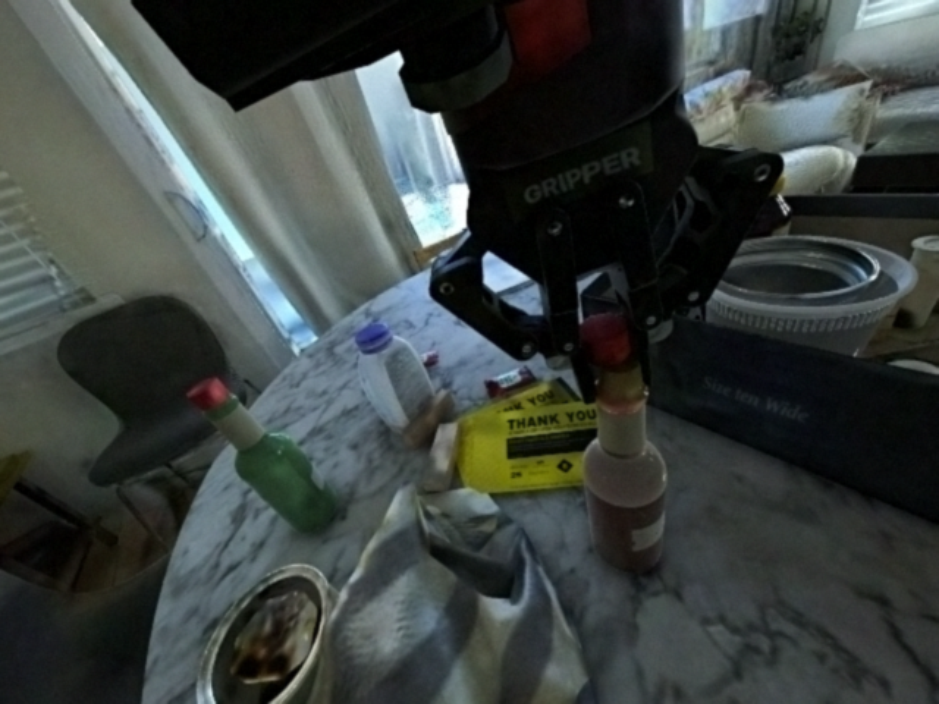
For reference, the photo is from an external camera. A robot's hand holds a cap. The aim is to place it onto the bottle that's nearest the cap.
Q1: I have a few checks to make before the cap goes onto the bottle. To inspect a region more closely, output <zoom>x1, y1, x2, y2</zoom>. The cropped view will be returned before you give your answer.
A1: <zoom>530, 250, 680, 400</zoom>
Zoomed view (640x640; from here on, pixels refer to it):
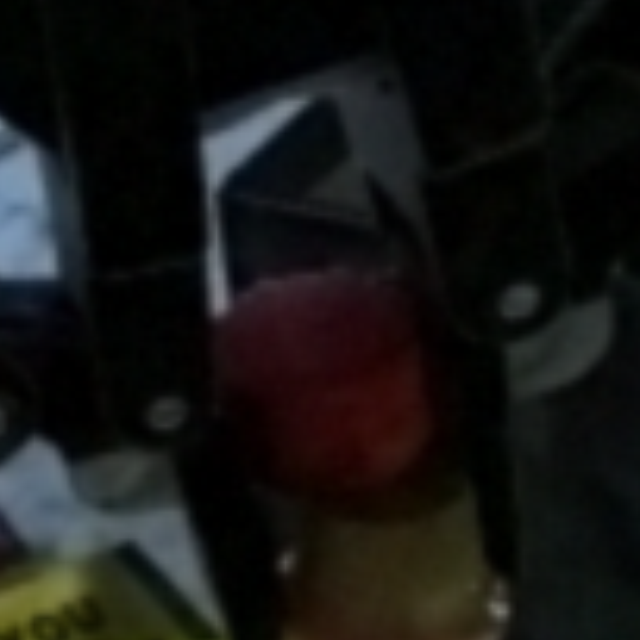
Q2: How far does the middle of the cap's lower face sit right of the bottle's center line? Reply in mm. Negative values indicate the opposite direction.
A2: -6.1
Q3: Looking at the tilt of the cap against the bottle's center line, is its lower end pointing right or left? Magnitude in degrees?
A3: 6° right
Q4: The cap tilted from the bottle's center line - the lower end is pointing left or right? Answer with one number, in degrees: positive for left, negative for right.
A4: -6
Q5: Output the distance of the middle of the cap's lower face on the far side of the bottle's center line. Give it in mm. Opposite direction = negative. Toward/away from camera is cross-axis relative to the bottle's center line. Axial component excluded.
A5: +6.9
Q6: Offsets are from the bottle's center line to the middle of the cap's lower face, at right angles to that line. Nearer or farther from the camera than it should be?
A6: farther
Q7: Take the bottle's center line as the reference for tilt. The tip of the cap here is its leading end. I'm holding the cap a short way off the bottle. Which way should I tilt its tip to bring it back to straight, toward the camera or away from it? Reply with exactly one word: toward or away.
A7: toward
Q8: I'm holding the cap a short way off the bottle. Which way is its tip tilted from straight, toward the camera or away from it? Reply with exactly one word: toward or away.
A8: away
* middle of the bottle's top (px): (381,474)
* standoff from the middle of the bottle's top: 1.7 mm
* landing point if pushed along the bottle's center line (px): (324,439)
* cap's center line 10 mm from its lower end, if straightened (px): (319,359)
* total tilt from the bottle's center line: 7°
